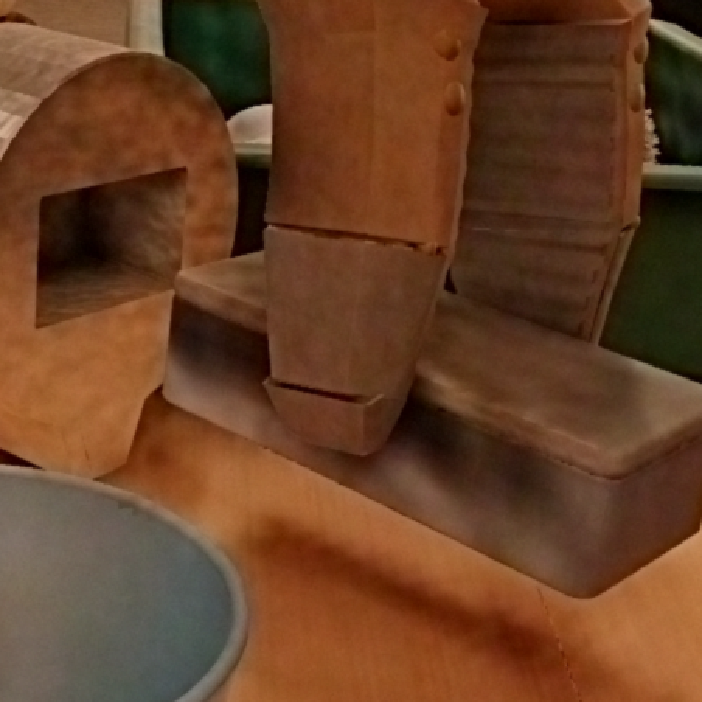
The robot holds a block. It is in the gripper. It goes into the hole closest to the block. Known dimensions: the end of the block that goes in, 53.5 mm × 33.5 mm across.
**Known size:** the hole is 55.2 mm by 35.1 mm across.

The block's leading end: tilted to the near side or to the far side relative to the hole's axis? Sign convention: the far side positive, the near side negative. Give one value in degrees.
0
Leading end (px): (233, 314)
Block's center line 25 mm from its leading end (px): (307, 345)
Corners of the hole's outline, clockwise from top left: (39, 197), (188, 165), (180, 287), (34, 329)
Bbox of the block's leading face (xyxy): [157, 237, 304, 395]
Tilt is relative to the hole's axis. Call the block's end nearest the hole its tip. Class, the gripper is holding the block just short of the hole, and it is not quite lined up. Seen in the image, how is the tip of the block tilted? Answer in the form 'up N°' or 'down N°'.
up 3°
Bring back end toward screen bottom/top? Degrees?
Toward screen top, 3°
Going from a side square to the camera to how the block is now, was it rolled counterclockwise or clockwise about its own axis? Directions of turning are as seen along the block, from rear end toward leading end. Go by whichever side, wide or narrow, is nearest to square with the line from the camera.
Counterclockwise
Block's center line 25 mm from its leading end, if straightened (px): (309, 341)
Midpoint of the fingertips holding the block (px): (439, 423)
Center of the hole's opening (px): (114, 244)
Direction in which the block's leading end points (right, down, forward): [-0.74, -0.30, 0.61]
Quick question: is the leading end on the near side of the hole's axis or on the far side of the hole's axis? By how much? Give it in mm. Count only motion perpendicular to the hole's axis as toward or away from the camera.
Far side, 14 mm
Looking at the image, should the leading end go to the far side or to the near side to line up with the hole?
Near side
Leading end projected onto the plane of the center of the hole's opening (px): (137, 280)
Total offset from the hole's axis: 15 mm
